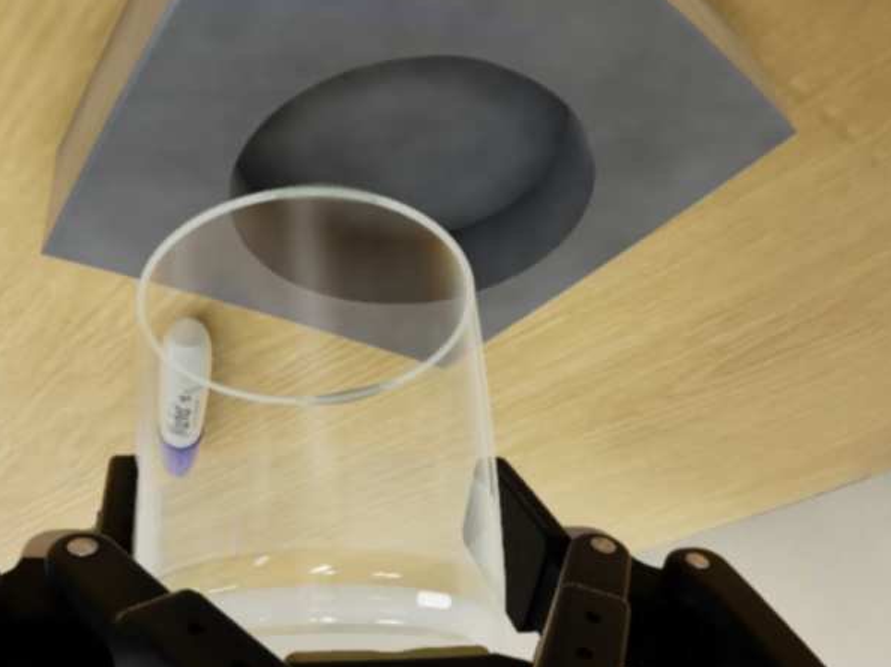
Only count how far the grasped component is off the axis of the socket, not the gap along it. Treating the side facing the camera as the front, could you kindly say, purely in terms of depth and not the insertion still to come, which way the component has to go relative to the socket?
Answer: Toward the front
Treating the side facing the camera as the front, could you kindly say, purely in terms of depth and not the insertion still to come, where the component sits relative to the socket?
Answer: Behind it
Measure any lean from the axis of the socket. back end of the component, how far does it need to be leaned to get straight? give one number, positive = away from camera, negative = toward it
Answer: +6°
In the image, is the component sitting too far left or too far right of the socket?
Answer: Left
